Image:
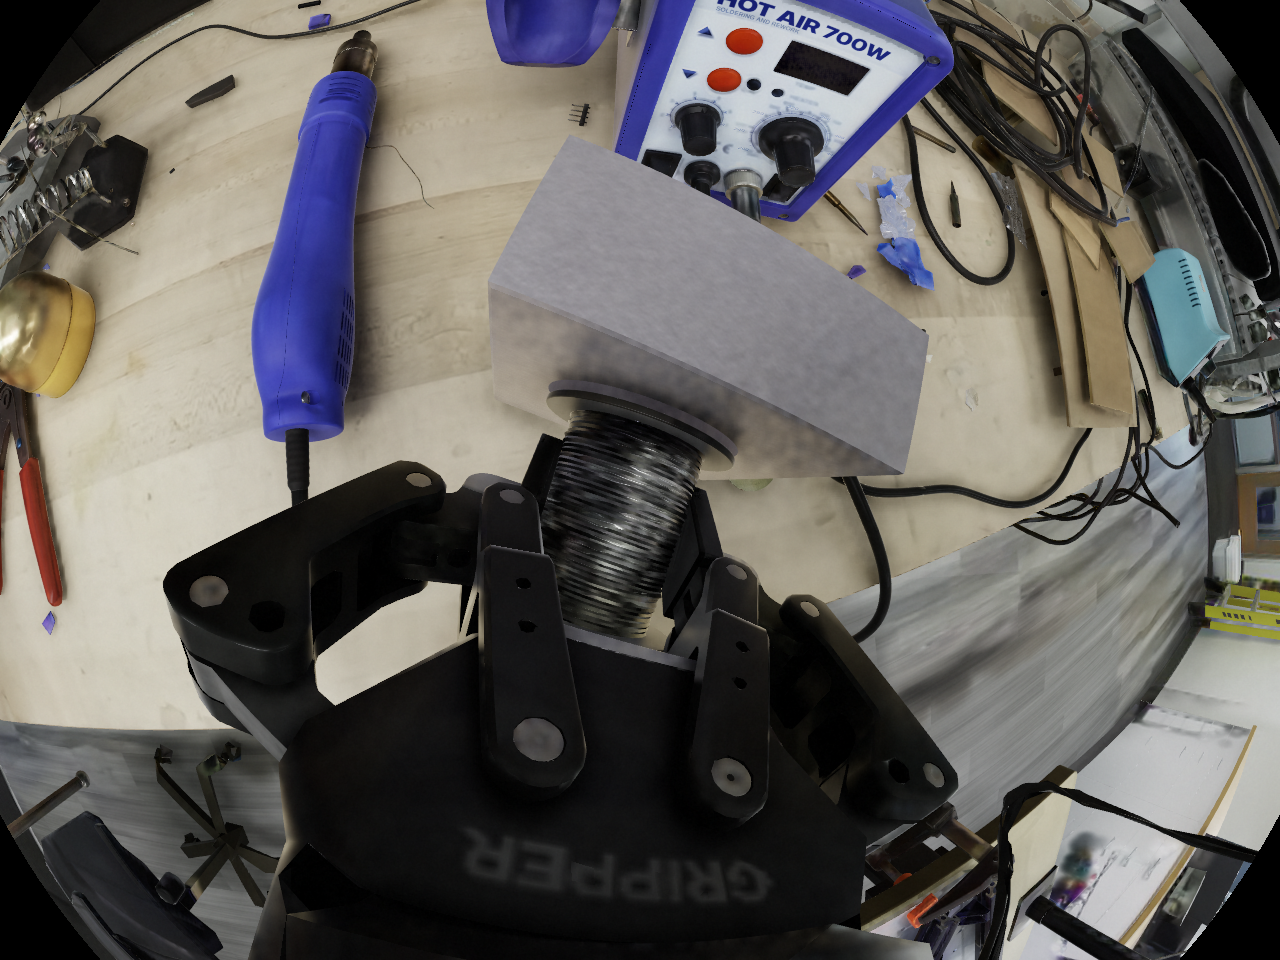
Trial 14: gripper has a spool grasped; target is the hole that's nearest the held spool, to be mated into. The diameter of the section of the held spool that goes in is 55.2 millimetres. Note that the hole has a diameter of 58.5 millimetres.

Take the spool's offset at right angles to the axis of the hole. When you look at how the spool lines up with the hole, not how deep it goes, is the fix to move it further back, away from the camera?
Yes
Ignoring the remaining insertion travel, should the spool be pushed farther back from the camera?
Yes.
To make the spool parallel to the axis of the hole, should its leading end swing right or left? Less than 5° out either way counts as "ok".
ok
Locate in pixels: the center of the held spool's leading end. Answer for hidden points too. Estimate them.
(640, 430)
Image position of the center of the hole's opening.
(642, 422)
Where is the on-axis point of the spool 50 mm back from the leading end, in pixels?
(580, 600)
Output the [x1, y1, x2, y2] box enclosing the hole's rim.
[549, 379, 737, 458]
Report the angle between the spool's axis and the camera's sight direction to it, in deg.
78°
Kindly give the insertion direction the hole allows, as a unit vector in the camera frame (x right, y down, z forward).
[0.33, -0.94, 0.10]
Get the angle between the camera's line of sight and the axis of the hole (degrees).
78°
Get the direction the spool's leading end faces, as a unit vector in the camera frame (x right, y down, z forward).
[0.33, -0.94, 0.11]
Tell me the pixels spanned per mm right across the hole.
3.4
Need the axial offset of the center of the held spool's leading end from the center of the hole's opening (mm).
3.6 mm
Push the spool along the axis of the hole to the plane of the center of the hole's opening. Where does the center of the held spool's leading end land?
(644, 418)
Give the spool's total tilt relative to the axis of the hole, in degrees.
0°
